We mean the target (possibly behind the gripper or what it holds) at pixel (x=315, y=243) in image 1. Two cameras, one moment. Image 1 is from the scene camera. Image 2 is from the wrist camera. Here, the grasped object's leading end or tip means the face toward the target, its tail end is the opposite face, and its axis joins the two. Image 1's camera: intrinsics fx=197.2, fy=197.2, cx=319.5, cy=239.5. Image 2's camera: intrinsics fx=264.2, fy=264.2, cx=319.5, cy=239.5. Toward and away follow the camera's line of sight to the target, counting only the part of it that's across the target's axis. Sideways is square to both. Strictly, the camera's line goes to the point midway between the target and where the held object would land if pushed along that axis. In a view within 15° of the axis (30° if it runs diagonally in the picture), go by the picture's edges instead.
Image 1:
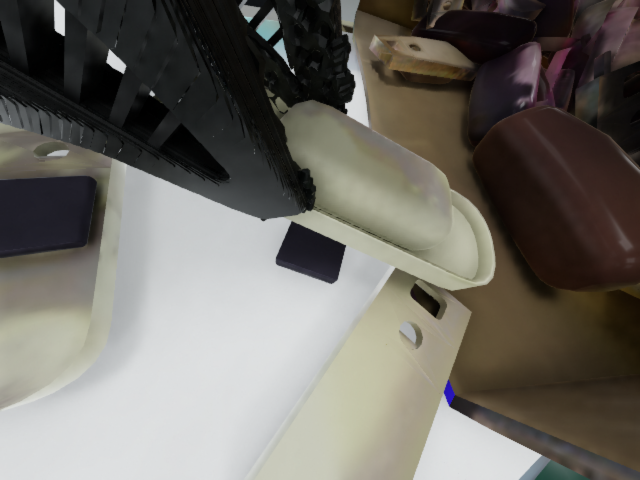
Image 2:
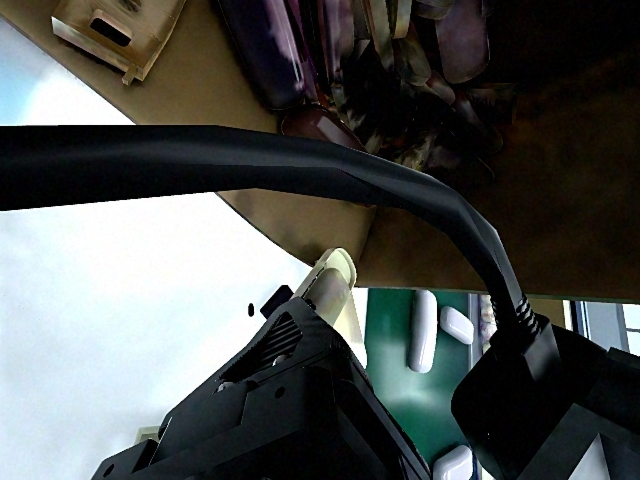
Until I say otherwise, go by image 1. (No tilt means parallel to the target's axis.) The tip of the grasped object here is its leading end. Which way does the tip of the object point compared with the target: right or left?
Left

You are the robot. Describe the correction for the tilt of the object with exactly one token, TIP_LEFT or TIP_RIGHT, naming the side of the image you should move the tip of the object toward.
TIP_RIGHT

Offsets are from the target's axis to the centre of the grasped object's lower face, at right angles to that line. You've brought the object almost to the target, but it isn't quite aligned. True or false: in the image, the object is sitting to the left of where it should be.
True

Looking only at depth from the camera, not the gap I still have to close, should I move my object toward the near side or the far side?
Toward the near side.
